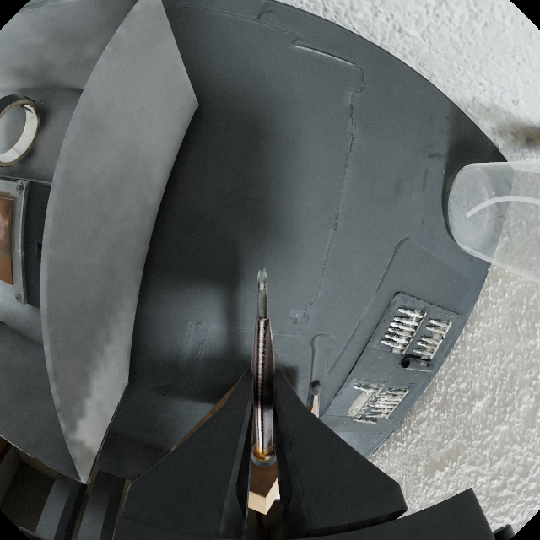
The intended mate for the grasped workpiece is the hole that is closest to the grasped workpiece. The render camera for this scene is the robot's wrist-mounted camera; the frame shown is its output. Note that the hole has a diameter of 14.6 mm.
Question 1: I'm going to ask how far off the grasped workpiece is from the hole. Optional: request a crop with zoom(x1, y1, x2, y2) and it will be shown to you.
zoom(220, 390, 330, 500)
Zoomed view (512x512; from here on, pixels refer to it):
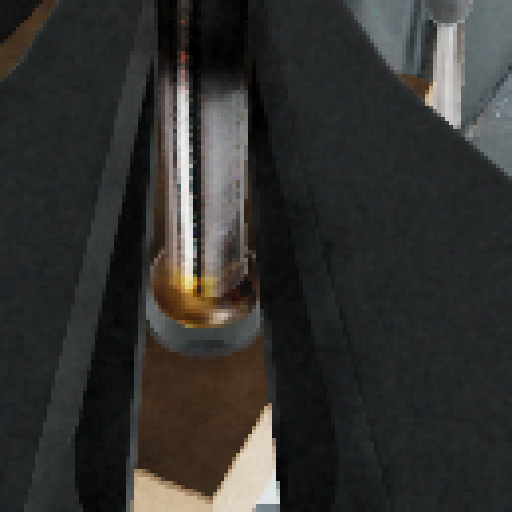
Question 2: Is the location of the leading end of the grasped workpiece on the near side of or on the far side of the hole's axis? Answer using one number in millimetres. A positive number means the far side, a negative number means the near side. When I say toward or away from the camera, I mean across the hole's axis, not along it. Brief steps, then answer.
Leading end at (206, 290), hole at (205, 304)
Gap along the axis ≈ 1.0 mm
Pushed straight in, it lands at (206, 294)
Its miss has a component of 9.7 px to the far side
Scale that way ≈ 6.41 px/mm
Offset = 9.7 / 6.41 = 1.5 mm
Final answer: 1.5
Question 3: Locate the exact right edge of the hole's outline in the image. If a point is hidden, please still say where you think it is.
(266, 303)
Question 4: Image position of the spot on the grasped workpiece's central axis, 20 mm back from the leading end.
(205, 199)
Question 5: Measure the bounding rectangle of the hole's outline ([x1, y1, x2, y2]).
[145, 258, 266, 352]
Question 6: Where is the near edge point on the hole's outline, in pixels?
(205, 352)
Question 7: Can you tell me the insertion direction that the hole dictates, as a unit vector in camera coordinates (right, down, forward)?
[-0.01, 0.96, 0.28]
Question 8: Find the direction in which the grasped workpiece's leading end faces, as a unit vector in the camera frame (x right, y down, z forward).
[-0.01, 0.96, 0.27]
